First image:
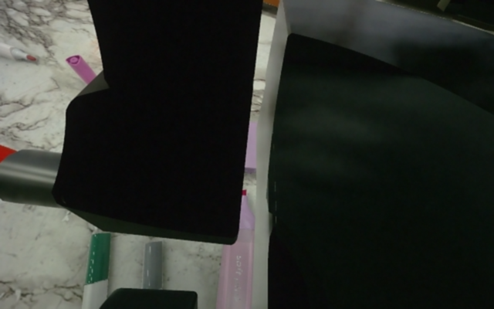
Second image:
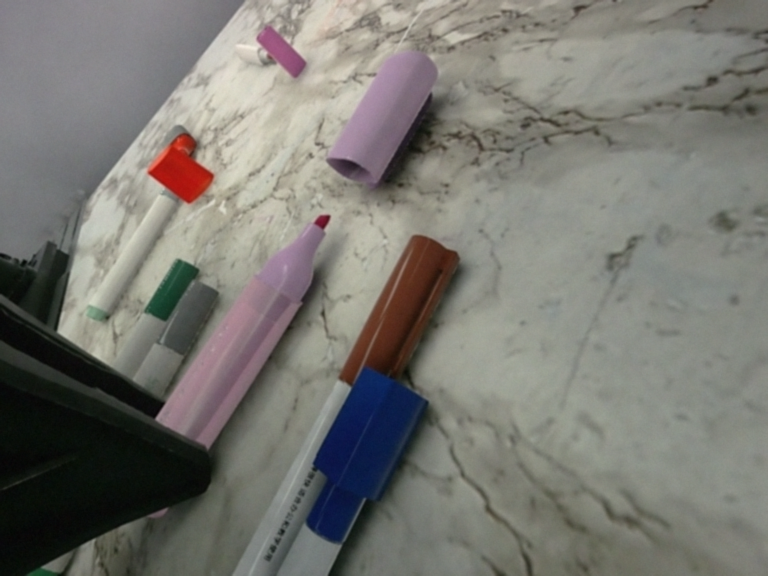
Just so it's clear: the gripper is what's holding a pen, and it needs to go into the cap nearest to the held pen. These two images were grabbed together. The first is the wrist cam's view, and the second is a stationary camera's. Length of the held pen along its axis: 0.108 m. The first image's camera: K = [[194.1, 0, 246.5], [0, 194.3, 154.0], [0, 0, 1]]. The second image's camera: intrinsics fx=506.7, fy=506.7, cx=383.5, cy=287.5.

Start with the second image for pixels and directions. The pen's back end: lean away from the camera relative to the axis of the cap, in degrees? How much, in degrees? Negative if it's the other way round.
-1
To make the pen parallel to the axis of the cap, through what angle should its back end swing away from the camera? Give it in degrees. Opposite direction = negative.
1
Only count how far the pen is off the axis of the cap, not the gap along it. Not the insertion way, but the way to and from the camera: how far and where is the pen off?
4.7 mm too far from the camera
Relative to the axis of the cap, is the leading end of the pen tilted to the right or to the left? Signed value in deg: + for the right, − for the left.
3
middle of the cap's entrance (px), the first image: (250, 170)
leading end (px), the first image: (244, 189)
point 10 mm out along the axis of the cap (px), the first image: (249, 181)
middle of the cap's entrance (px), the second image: (351, 170)
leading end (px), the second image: (327, 214)
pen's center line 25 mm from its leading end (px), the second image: (287, 275)
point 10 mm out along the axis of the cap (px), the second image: (336, 195)
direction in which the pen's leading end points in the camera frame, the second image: [0.53, -0.84, 0.14]
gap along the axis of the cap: 16.1 mm
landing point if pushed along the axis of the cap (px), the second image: (350, 174)
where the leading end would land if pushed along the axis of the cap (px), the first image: (245, 170)
